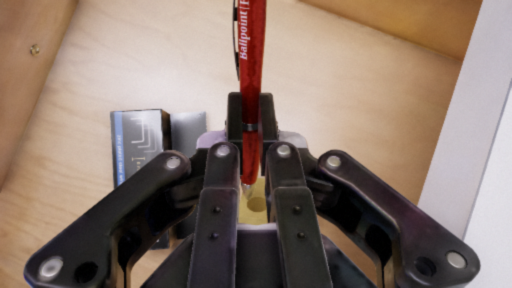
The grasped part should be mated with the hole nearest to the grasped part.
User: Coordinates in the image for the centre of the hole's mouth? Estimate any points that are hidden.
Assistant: (257, 204)
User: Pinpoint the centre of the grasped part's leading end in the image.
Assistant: (248, 198)
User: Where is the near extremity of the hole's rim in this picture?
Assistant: (257, 212)
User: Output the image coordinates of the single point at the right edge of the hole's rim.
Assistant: (268, 204)
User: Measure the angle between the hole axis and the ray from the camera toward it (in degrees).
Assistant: 47 deg
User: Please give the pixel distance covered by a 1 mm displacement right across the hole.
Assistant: 1.6
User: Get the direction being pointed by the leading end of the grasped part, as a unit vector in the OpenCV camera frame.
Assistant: [-0.03, 0.83, 0.56]
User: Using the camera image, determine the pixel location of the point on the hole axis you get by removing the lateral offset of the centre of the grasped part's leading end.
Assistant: (257, 201)
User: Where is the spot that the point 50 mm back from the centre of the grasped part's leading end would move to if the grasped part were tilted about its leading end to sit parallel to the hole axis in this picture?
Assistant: (248, 127)
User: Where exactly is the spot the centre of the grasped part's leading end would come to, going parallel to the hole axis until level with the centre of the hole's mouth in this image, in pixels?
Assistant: (248, 201)
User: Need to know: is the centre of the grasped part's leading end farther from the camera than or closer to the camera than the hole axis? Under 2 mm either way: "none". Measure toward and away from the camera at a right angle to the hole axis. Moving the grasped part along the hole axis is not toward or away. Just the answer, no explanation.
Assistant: Farther
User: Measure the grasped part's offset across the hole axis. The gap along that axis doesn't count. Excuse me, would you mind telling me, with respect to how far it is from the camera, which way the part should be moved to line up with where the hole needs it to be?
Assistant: Nearer the camera
